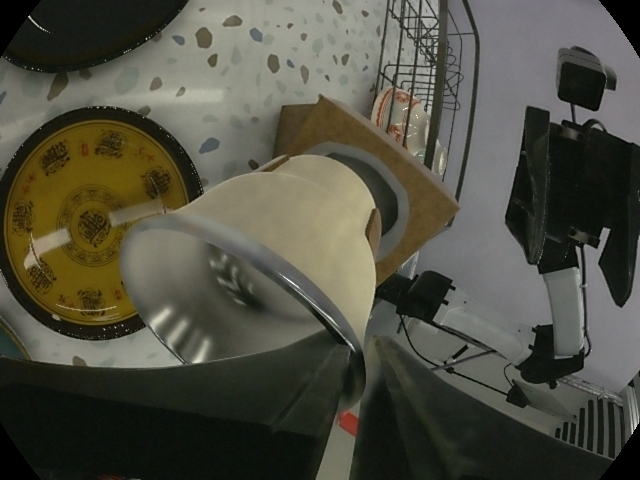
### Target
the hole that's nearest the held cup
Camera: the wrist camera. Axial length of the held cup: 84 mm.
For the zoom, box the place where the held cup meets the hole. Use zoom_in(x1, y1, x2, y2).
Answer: zoom_in(100, 70, 440, 410)
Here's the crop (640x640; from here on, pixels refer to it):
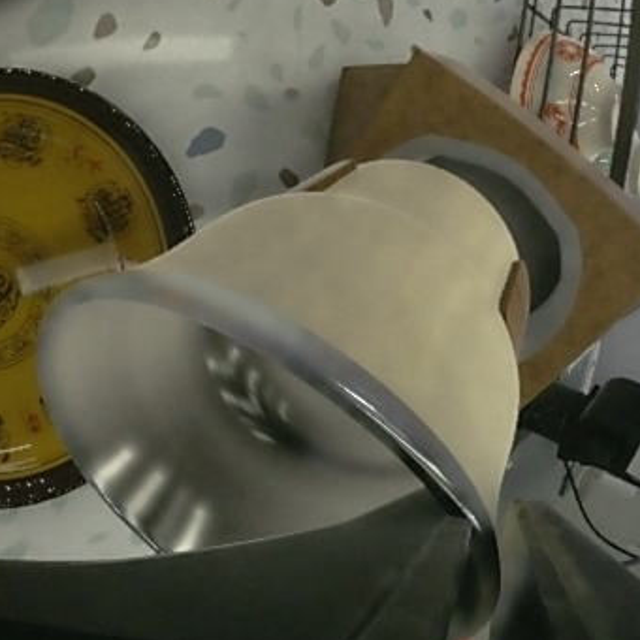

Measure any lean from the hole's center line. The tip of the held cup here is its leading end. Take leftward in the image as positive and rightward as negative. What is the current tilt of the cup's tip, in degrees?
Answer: 5°

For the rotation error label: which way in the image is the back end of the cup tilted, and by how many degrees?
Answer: Right, 5°

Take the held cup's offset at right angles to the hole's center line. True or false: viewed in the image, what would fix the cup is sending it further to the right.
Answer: True

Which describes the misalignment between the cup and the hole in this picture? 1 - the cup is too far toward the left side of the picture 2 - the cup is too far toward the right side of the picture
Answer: 1

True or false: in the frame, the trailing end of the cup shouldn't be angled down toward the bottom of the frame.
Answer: True

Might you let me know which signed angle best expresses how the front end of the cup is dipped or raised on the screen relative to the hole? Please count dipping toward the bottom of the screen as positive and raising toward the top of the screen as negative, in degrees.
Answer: -6°

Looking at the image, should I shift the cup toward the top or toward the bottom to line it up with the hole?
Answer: Shift it toward the bottom of the image.

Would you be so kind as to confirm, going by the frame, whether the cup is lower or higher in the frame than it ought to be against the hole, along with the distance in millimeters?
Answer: Higher, 5 mm
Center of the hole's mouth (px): [453, 261]
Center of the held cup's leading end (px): [403, 275]
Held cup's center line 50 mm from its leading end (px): [321, 388]
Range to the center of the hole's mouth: 15.7 cm
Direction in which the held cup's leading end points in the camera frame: [0.29, -0.50, 0.82]
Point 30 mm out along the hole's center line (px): [420, 292]
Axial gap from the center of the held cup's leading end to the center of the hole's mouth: 31 mm
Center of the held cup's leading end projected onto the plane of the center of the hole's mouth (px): [439, 245]
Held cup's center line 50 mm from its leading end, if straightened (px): [298, 361]
